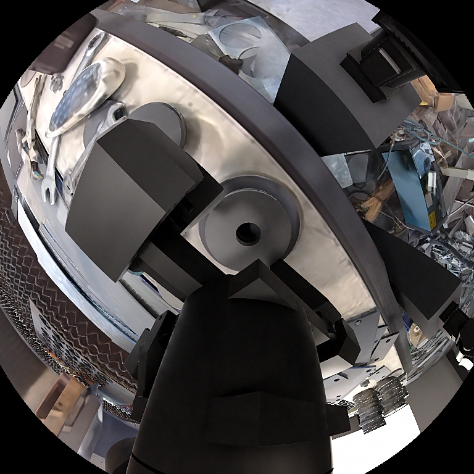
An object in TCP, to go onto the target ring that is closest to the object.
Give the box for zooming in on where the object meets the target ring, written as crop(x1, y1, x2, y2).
crop(190, 170, 330, 310)
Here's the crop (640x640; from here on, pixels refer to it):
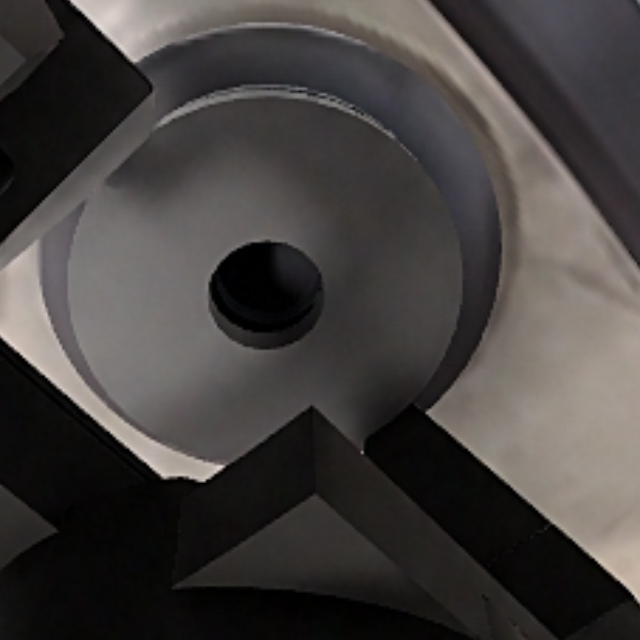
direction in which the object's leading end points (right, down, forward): [0.02, -0.40, 0.92]
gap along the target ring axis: 6.7 mm

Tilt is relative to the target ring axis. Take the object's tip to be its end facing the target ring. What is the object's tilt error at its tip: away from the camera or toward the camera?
The tip is off by 4° toward the camera.

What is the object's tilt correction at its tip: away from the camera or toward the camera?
The tip needs 4° away from the camera.
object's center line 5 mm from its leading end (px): (266, 291)
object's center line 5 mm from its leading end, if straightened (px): (264, 289)
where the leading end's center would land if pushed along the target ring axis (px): (265, 271)
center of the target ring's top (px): (268, 273)

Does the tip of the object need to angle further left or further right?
Further right

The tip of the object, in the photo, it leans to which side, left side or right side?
left
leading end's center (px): (265, 281)
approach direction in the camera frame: [0.07, -0.34, 0.94]
